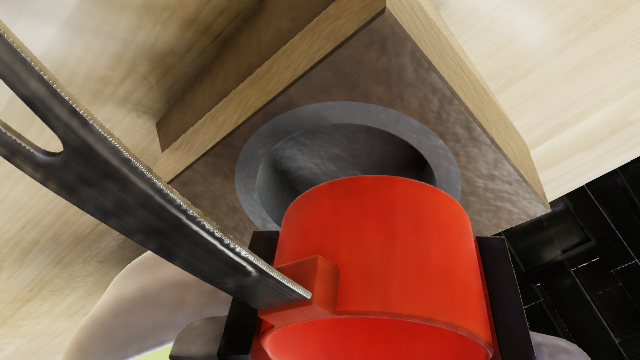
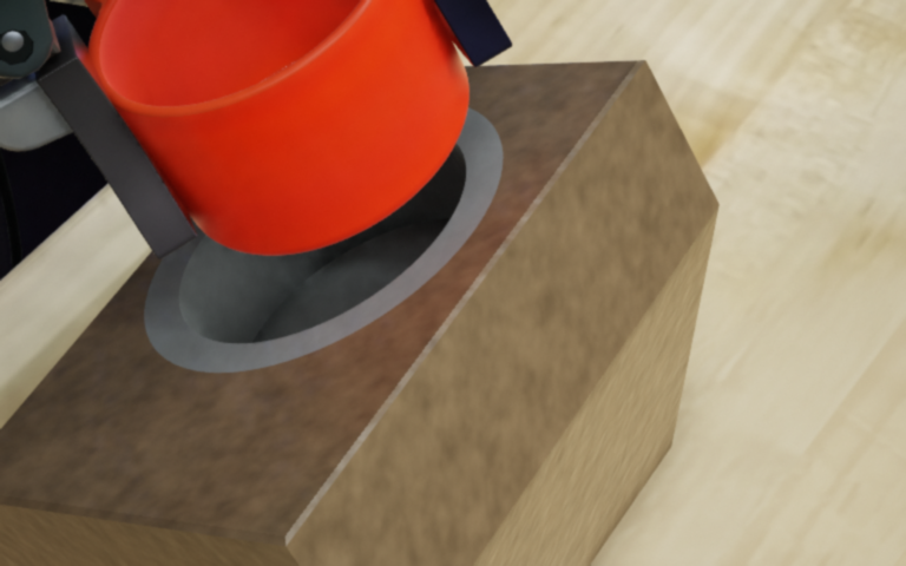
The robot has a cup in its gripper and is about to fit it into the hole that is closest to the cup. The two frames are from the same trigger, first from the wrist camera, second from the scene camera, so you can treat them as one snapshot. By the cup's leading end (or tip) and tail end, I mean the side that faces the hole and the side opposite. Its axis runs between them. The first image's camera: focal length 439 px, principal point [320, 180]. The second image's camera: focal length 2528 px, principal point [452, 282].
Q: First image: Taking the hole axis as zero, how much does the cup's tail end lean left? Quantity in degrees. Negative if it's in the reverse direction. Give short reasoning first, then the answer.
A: Leading end at [374, 225]
30 mm back along its center line: [373, 333]
If it were straight, that would be at [372, 325]
The difference has a component of 1.5 px right
At about 4.32 px/mm, that's 1.5 / 4.32 = 0.3 mm
Its tail end leans asin(0.3 / 30) = 1° that way, so its leading end points left
=> -1
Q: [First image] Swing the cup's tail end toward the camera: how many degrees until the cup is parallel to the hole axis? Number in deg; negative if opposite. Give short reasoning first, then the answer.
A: If it were straight, the cup would be seen about 50° from end-on
It's seen about 58° from end-on
Its tail end leans 58 - 50 = 8° away from the camera, so its leading end points toward the camera
=> 8
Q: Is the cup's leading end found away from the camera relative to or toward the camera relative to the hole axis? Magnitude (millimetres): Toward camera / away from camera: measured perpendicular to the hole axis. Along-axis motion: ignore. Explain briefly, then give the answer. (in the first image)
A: The first image: leading end at [374, 225], hole at [344, 195]
The second image: leading end at [333, 148], hole at [320, 230]
Let g be the gap along the axis, d the offset away from the first image's camera, and s the offset to the right in the first image
s ≈ 8.9 mm
In the first image it looks 7.7 mm out along the axis: 0.72 g + 0.7 d - 0.03 s = 7.7
In the second image it looks 10.3 mm out along the axis: 0.88 g - 0.48 d - 0.04 s = 10.3
Solving: g = 11.7 mm, d = -0.7 mm
=> toward, 0.7 mm
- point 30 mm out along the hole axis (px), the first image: [337, 280]
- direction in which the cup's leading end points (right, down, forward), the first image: [0.08, -0.79, 0.61]
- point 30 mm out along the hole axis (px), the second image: [233, 91]
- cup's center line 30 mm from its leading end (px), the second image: [252, 15]
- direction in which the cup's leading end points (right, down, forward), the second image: [0.39, 0.66, 0.64]
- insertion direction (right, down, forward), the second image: [0.44, 0.73, 0.52]
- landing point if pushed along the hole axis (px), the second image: [366, 202]
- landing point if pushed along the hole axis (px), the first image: [374, 195]
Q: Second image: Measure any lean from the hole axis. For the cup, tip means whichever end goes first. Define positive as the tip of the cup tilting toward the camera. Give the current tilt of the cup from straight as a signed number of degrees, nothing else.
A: -9
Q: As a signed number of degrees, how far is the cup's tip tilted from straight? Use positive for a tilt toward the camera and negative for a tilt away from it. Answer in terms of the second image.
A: -9°
